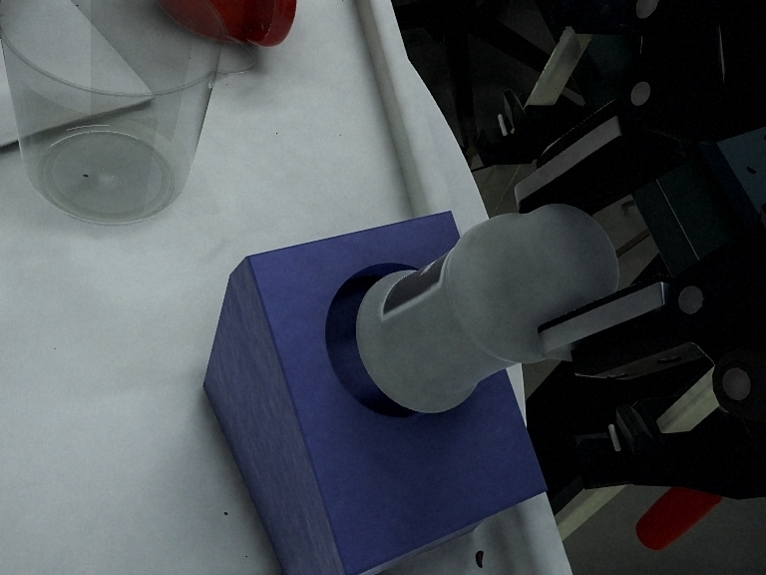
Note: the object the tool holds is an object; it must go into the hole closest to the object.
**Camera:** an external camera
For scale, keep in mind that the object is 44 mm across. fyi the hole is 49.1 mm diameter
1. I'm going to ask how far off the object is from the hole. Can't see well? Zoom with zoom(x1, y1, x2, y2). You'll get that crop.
zoom(210, 205, 580, 575)
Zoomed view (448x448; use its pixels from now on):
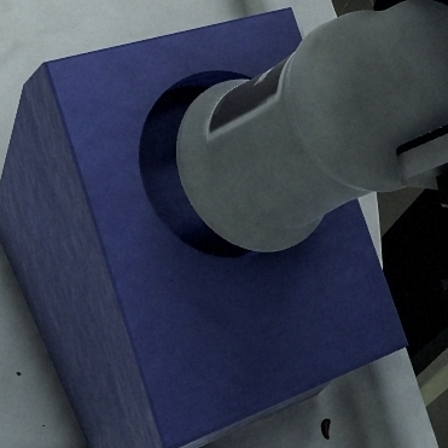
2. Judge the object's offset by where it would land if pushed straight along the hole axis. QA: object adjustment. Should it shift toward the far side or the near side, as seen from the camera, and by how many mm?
Near side, 1 mm
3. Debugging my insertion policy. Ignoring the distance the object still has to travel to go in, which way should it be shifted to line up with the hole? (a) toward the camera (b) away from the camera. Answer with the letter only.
a
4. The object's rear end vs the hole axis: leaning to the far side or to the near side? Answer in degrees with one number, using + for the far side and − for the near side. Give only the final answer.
9
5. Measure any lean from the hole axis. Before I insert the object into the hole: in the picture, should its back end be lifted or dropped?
Dropped
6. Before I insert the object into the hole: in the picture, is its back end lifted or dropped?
Lifted
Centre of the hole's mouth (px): [228, 161]
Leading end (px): [252, 165]
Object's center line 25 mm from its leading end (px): [310, 134]
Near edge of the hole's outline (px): [147, 197]
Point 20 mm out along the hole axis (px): [263, 146]
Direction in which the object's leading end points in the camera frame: [-0.50, 0.34, 0.80]
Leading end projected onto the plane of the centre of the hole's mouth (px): [235, 172]
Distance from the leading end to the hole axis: 3 mm
